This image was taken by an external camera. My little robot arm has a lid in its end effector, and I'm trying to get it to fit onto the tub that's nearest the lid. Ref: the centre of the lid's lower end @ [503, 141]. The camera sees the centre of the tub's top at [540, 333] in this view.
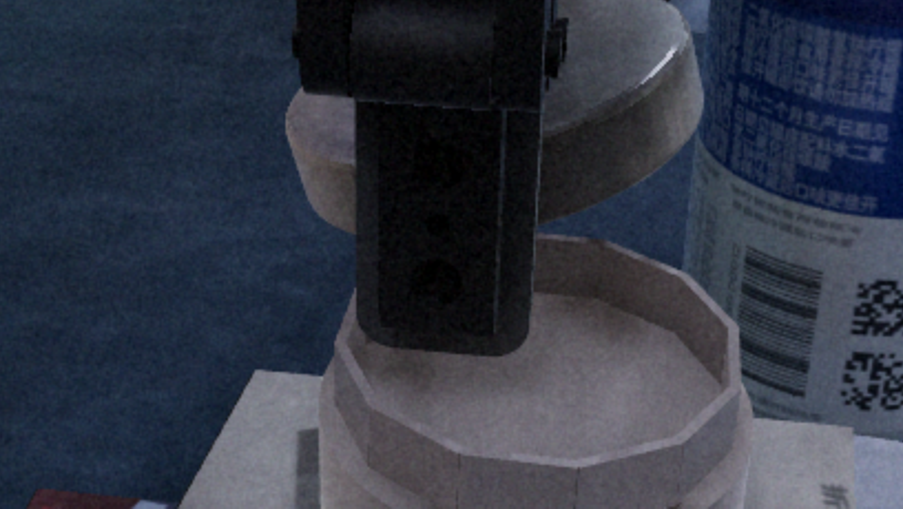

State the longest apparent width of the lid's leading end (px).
408
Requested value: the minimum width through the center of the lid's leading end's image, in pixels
168
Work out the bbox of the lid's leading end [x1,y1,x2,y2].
[308, 55, 704, 247]
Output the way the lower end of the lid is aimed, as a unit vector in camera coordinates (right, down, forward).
[0.24, 0.89, 0.39]
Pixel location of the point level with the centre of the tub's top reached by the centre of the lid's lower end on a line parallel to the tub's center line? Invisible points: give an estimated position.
[500, 203]
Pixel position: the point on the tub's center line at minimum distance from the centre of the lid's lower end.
[543, 264]
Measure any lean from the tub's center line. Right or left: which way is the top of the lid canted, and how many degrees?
Left, 15 degrees
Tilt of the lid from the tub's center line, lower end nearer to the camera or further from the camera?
Nearer
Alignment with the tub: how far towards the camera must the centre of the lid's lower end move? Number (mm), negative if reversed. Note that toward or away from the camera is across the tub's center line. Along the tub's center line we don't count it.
33.1
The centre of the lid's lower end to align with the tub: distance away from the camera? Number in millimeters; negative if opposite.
-33.1
